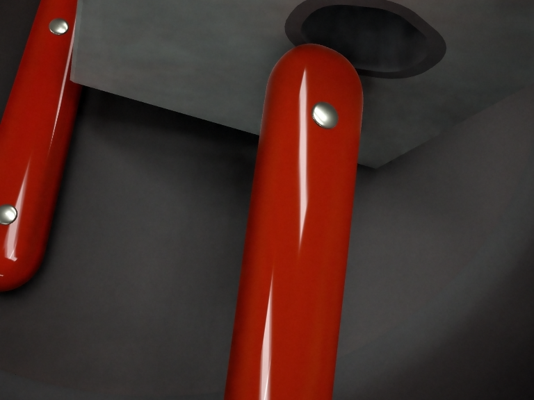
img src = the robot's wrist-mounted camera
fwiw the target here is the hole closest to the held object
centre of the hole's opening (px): (365, 41)
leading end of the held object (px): (320, 51)
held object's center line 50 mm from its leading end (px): (288, 322)
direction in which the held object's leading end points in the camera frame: [0.13, -0.91, 0.38]
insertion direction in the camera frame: [0.13, -0.94, 0.31]
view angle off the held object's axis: 52°
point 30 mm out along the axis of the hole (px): (350, 200)
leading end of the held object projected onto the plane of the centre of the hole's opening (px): (320, 48)
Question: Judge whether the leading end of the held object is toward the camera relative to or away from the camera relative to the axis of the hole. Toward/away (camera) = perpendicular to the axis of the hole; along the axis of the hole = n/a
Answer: away
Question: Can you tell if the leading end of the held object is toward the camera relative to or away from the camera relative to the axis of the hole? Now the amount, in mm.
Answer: away, 3.4 mm
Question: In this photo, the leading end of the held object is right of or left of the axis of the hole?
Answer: left
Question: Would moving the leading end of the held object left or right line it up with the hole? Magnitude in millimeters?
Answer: right, 7.8 mm
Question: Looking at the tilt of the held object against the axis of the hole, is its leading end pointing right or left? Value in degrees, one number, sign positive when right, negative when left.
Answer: 0
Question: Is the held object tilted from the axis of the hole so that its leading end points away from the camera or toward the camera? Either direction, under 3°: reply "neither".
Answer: away
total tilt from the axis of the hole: 5°
